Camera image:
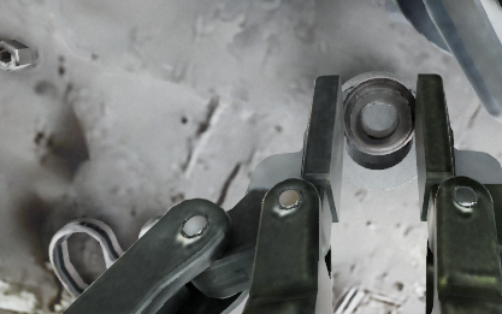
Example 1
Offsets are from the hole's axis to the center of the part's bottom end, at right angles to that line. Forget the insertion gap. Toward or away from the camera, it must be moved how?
Away from the camera

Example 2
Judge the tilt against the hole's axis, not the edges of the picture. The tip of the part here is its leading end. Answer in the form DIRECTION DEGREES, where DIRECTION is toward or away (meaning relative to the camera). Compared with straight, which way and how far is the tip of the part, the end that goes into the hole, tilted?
away 5
